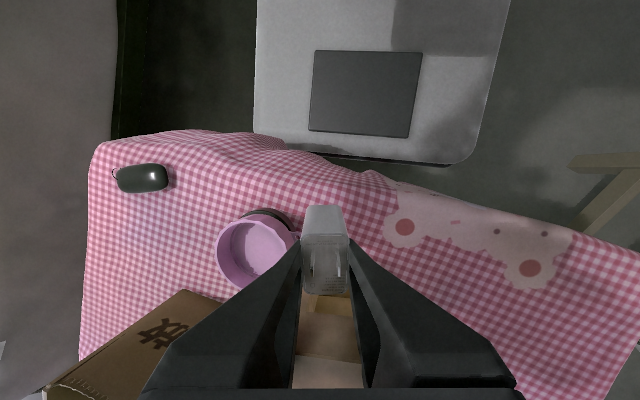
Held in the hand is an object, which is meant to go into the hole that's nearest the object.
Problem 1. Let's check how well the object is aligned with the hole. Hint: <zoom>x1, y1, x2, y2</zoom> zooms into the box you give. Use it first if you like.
<zoom>210, 190, 400, 380</zoom>
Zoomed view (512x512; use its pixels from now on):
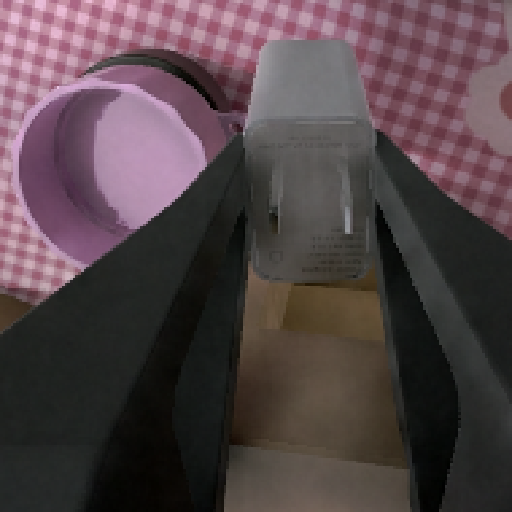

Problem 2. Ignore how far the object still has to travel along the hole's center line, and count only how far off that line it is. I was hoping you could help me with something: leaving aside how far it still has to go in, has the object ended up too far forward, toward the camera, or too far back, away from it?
back

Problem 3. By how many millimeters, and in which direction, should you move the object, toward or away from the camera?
3 mm toward the camera

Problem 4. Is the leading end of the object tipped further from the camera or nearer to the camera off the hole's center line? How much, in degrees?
9.1° further

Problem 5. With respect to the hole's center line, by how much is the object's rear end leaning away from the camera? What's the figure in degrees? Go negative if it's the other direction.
-9.1

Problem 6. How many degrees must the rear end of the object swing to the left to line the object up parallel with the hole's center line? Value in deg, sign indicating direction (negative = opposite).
-0.5

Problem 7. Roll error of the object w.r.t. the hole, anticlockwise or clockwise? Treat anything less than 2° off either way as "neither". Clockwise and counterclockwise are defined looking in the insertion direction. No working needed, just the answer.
anticlockwise

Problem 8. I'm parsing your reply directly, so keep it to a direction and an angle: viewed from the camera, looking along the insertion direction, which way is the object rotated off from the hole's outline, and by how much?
counterclockwise 8.1°
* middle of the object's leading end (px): (310, 215)
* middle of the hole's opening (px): (332, 265)
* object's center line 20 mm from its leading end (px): (308, 147)
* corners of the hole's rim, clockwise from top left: (291, 213), (389, 220), (394, 342), (255, 327)
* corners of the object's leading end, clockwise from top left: (269, 166), (347, 165), (365, 281), (258, 283)
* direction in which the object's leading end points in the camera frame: [0.02, 0.95, 0.32]
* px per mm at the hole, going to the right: 4.0

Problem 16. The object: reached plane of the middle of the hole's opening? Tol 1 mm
no
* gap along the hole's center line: 12 mm
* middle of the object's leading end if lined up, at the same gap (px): (333, 221)
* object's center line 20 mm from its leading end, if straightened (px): (310, 141)
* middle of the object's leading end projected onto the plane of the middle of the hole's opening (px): (310, 258)
